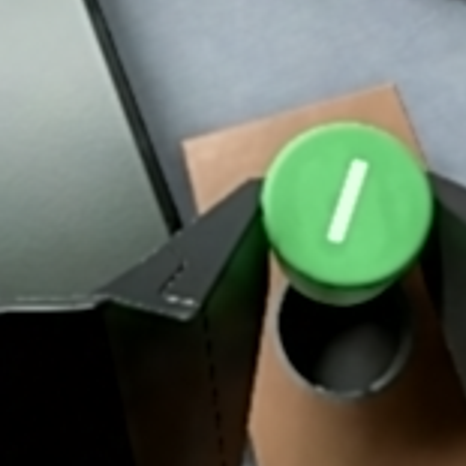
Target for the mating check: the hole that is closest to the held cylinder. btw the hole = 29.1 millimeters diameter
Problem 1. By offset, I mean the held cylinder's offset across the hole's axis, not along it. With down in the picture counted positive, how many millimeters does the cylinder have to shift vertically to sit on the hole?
16.5 mm
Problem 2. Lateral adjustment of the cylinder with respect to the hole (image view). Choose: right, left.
Right
